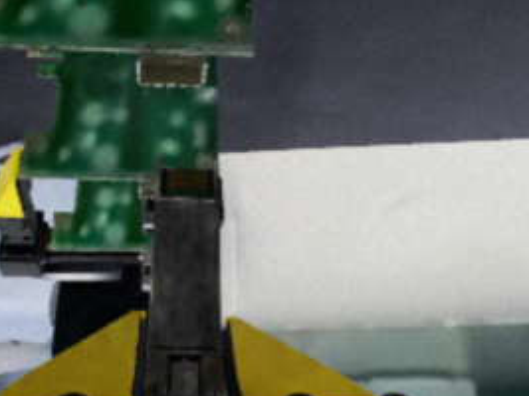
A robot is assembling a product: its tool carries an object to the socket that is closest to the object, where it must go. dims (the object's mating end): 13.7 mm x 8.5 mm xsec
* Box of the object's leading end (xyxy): [156, 154, 219, 174]

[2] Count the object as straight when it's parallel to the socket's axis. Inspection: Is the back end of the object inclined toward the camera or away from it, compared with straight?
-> The back end is inclined 6° toward the camera.

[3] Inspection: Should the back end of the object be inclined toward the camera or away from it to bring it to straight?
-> The back end should be inclined 6° away from the camera.
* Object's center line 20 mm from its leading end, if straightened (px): [186, 254]
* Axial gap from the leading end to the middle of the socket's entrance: 18 mm
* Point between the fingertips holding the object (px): [185, 388]
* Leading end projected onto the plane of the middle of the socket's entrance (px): [187, 95]
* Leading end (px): [187, 164]
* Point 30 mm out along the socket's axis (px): [169, 202]
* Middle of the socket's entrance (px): [171, 73]

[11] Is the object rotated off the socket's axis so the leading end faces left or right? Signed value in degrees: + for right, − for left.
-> 1

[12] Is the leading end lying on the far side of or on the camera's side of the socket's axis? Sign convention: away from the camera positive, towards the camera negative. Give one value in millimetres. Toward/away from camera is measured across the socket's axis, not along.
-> 10
